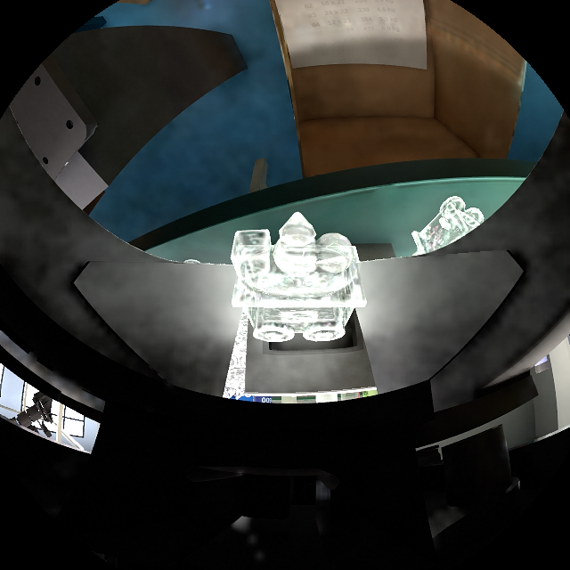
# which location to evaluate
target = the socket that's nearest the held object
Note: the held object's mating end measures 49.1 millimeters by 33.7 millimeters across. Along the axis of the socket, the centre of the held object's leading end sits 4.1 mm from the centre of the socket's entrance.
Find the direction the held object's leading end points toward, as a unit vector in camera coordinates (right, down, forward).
[0.08, 0.53, 0.85]

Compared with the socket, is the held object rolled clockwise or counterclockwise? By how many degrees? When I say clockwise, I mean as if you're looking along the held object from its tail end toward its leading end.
1° clockwise

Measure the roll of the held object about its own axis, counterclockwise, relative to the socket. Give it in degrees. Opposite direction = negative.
-1

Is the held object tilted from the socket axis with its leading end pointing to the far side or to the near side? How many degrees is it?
1° to the near side

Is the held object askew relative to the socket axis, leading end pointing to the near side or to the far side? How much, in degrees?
1° to the near side

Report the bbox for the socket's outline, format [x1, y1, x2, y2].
[268, 292, 357, 351]

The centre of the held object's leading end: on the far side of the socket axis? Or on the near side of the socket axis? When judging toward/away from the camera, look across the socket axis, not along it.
Far side

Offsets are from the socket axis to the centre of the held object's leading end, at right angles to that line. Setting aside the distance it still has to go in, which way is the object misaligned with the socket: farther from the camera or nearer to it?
Farther

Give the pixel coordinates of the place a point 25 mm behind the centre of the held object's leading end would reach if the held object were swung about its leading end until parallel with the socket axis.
[297, 296]

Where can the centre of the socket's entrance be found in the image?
[312, 320]

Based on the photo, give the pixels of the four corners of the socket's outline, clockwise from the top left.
[270, 295], [350, 292], [357, 347], [268, 351]
